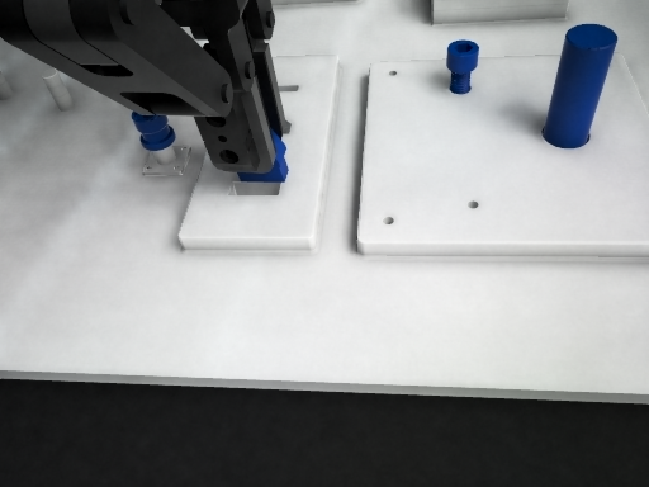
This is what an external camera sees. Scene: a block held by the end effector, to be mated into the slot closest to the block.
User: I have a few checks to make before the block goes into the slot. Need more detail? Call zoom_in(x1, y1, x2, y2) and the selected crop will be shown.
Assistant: zoom_in(190, 130, 320, 260)
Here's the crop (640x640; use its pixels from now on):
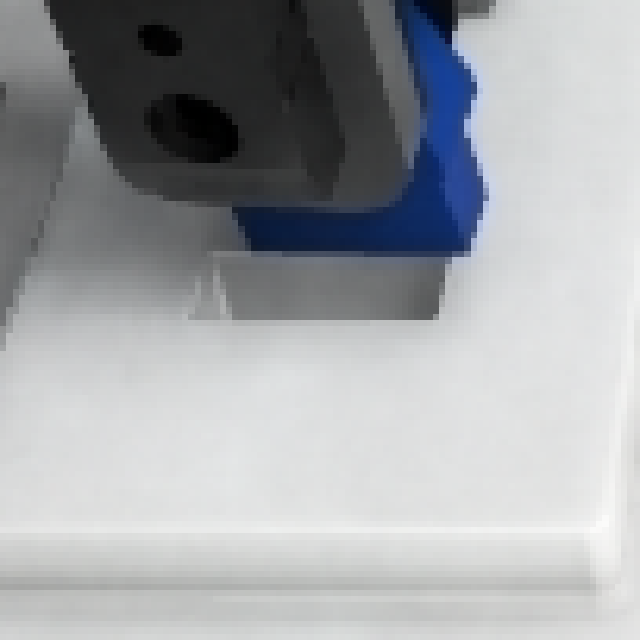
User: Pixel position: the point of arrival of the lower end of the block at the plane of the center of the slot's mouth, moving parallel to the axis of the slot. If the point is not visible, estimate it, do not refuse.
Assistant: [374, 243]
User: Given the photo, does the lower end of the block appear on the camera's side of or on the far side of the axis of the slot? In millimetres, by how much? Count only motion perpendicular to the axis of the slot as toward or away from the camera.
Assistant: 3.2 mm to the far side
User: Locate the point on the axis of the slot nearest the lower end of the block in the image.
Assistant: [313, 266]
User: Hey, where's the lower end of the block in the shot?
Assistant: [369, 224]
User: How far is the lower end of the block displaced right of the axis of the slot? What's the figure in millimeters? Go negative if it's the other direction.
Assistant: 4.9
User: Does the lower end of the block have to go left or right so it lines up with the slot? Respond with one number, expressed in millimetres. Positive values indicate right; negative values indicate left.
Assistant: -4.9
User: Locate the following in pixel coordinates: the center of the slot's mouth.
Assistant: [319, 285]
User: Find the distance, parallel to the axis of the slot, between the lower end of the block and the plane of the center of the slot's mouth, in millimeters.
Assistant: 2.0 mm
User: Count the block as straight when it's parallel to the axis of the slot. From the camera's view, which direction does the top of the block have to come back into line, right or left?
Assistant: Right
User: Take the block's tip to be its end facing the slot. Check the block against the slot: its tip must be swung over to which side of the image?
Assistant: Left
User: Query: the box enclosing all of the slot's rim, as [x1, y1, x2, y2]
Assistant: [186, 249, 450, 321]
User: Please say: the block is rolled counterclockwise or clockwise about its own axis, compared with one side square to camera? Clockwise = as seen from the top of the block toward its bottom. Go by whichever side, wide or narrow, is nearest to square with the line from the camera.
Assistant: clockwise
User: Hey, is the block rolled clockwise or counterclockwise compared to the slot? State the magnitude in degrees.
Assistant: 7° clockwise
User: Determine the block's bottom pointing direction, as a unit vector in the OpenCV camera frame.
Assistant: [0.20, 0.61, 0.77]
